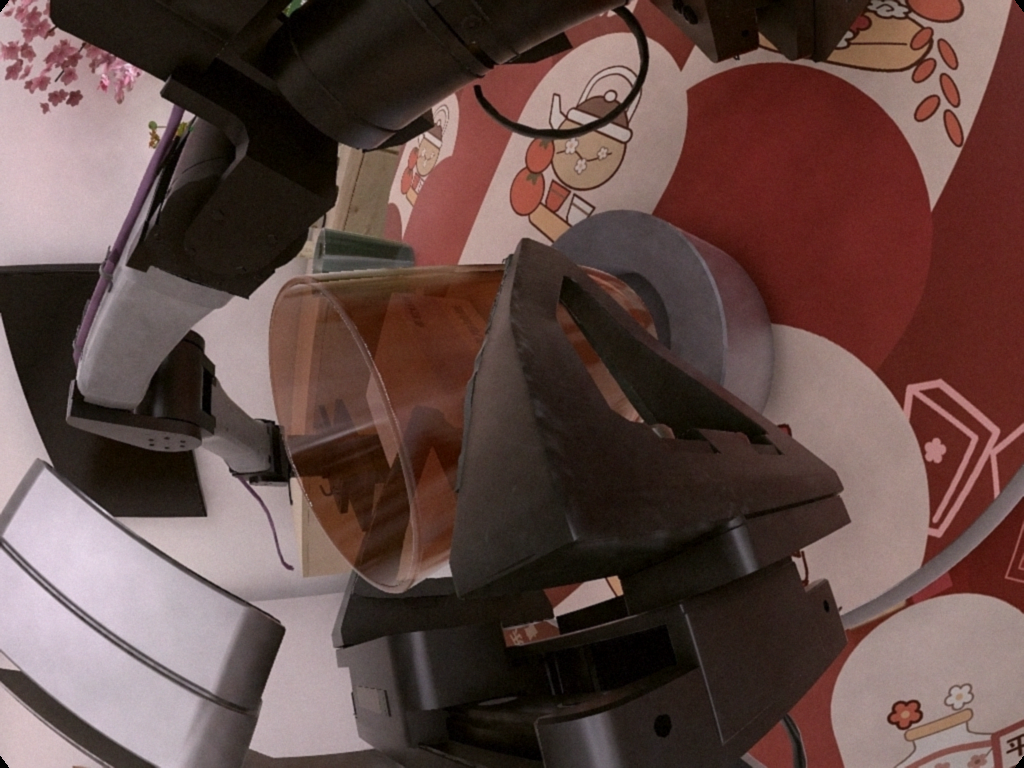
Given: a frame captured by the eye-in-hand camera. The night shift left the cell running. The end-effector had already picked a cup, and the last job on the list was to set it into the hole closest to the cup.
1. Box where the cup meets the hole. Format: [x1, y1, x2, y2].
[160, 70, 770, 680]
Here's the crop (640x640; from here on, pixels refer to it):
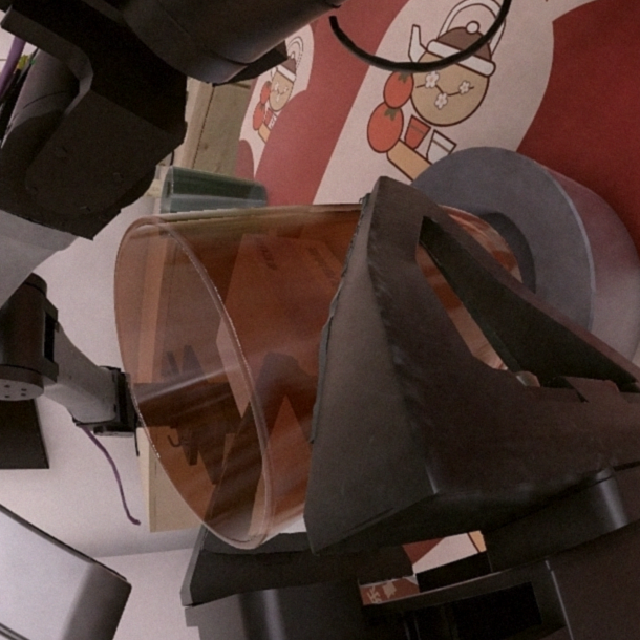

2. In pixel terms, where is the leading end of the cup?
(435, 301)

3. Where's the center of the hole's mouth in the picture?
(456, 296)

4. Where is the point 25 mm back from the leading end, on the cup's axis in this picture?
(385, 318)

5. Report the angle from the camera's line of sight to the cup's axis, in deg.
37

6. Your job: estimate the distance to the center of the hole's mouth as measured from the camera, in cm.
16.0 cm

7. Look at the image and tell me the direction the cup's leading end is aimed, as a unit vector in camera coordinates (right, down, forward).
[0.68, -0.24, 0.70]

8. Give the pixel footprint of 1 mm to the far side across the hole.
2.1

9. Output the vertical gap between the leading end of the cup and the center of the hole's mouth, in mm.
12.9

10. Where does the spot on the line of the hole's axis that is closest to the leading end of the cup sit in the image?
(428, 293)

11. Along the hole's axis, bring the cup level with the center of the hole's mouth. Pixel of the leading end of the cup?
(462, 303)

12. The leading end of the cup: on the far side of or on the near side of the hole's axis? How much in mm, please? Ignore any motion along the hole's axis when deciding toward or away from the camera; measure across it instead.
3.5 mm to the near side

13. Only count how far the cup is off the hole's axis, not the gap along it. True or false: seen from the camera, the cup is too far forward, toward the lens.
True

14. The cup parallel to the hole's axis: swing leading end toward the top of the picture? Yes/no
no

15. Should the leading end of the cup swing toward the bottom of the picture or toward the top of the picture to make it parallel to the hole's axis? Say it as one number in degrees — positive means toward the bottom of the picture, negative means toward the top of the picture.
13

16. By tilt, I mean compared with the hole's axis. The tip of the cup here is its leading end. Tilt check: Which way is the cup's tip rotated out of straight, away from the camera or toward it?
The tip is rotated 12° away from the camera.

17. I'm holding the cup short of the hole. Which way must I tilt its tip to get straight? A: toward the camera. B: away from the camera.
A
